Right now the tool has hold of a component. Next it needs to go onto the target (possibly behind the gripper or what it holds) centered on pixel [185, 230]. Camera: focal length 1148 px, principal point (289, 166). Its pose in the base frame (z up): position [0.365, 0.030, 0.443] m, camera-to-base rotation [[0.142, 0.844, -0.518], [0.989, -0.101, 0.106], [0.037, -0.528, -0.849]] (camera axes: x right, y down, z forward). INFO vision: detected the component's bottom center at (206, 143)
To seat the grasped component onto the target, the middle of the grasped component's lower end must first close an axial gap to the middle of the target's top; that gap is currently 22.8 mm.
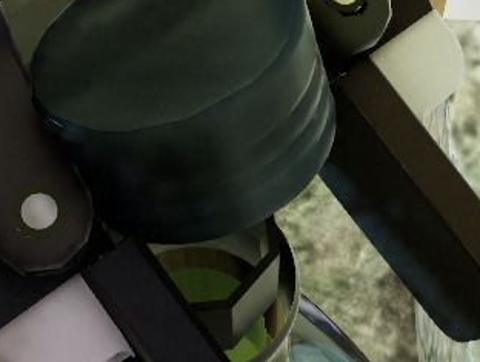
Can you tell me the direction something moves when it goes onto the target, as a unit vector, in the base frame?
[0.00, 0.00, -1.00]
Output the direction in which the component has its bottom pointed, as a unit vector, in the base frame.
[0.26, 0.24, -0.94]
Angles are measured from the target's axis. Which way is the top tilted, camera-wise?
Away from the camera.
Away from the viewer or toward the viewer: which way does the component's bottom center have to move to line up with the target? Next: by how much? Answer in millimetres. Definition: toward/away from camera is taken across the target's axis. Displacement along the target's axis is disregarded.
Away, 1 mm
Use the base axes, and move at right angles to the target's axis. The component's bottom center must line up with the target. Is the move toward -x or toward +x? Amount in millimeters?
-x, 1 mm
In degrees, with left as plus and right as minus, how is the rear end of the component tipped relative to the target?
+14°
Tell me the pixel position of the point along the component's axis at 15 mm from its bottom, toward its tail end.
(168, 49)
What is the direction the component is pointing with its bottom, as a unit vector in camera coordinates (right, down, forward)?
[0.24, 0.69, 0.68]
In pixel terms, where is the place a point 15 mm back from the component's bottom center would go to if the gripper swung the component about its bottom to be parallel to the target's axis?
(203, 69)
